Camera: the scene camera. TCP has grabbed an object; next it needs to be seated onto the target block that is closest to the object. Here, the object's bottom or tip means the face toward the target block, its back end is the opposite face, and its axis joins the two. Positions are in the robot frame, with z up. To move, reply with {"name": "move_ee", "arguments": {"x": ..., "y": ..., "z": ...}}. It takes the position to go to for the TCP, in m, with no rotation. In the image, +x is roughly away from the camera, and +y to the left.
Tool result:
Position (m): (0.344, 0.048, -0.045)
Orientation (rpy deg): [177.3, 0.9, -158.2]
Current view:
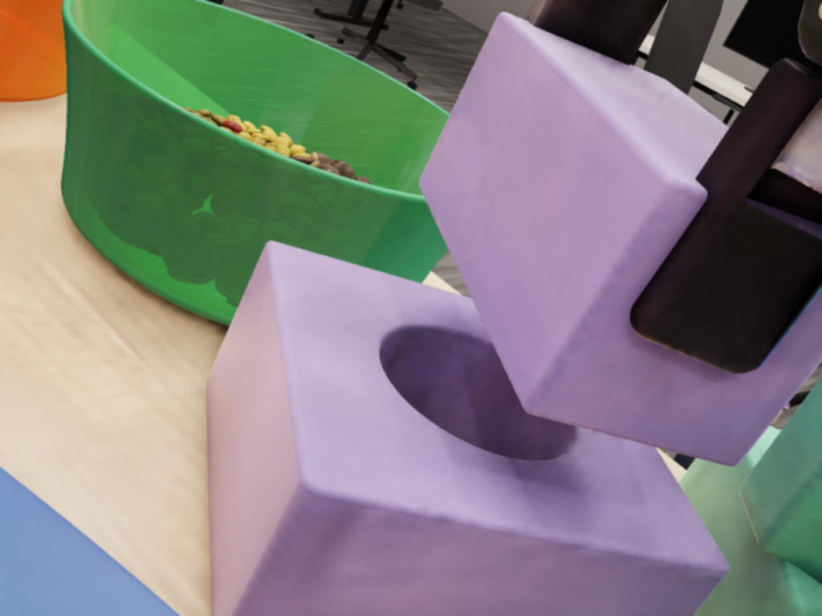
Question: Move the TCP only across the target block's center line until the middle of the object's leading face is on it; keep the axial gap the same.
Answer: {"name": "move_ee", "arguments": {"x": 0.343, "y": 0.053, "z": -0.045}}
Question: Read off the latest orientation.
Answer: [177.3, 0.9, -158.2]
